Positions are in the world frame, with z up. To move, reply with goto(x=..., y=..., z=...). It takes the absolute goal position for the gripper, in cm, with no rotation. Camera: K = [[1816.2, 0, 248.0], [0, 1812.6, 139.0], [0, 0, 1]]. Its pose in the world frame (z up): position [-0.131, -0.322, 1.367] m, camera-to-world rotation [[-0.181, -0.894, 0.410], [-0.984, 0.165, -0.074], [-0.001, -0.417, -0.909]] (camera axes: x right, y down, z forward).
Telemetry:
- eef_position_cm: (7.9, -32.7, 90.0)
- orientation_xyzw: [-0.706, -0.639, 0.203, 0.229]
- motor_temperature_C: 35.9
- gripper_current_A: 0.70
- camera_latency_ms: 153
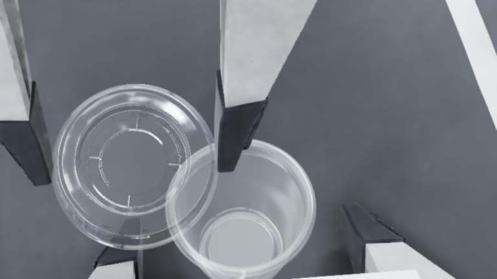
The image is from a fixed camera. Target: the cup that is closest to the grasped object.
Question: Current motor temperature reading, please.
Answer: 35.9 C
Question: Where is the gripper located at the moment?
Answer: (7.9, -32.7, 90.0)
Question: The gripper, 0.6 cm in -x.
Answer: goto(x=7.3, y=-32.7, z=90.0)
